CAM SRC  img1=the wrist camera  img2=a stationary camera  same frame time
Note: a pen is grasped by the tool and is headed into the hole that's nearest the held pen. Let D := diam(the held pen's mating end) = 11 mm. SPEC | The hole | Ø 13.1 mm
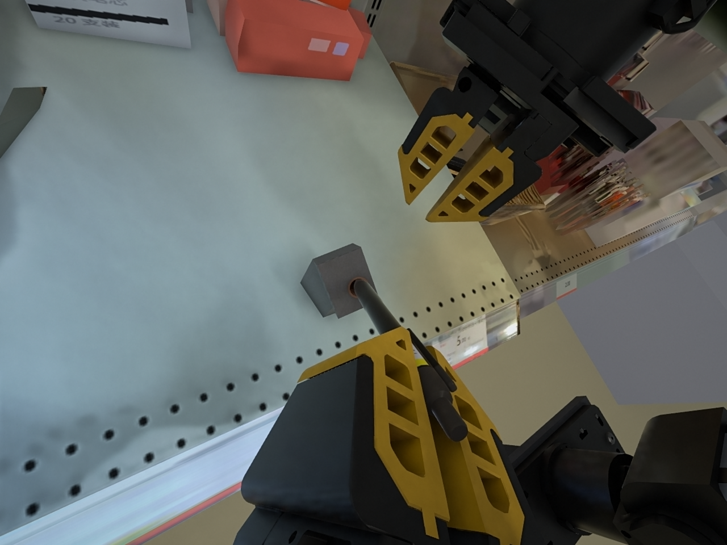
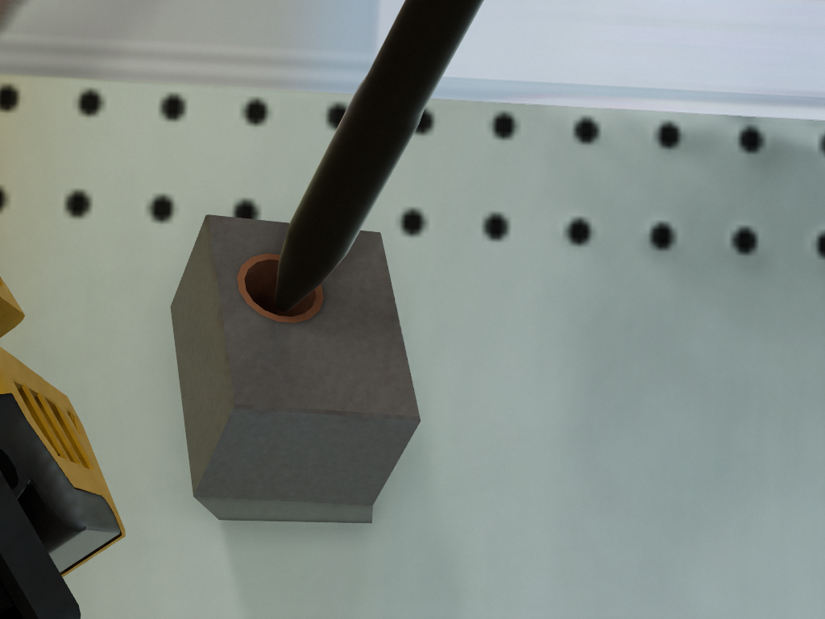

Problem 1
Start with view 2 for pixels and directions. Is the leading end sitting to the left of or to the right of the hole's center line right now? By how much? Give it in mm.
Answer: 1.7 mm right

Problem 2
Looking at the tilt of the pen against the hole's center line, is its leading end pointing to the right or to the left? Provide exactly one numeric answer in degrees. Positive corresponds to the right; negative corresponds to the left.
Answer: -2

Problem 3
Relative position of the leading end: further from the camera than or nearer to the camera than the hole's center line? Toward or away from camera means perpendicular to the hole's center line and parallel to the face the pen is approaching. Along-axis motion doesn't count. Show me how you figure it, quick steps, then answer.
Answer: View 2: leading end at (283, 305), hole at (280, 287)
View 1: leading end at (357, 281), hole at (358, 287)
Let g be the gap along the axis, d the offset away from view 2's camera, and s the offset to the right in view 2
s ≈ 1.7 mm
In view 2 it looks -2.6 mm out along the axis: 0.7 g + 0.72 d = -2.6
In view 1 it looks 2.5 mm across the axis (right is positive): -0.75 d - 0.67 s = 2.5
Solving: g = 1.3 mm, d = -4.9 mm
Answer: Nearer

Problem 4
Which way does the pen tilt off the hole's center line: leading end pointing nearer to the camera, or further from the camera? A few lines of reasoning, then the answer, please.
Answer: If it were straight, the pen would be seen about 44° from end-on
It's seen about 47° from end-on
Its back end leans 47 - 44 = 3° further from the camera, so its leading end points nearer to the camera
Answer: Nearer

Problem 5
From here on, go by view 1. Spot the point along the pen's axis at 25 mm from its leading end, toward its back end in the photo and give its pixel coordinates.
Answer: (365, 292)

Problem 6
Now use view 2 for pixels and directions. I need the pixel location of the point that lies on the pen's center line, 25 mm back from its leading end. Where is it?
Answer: (333, 208)

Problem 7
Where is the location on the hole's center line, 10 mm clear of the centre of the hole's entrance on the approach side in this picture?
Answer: (296, 251)

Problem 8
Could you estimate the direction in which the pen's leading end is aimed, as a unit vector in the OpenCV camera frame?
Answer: [-0.38, 0.65, 0.66]

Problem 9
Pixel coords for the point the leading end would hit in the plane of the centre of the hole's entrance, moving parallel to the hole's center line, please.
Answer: (281, 309)

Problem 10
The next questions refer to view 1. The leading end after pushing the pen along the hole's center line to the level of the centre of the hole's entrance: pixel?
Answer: (357, 281)

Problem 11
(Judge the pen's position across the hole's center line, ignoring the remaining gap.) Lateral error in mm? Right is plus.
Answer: -1.2 mm
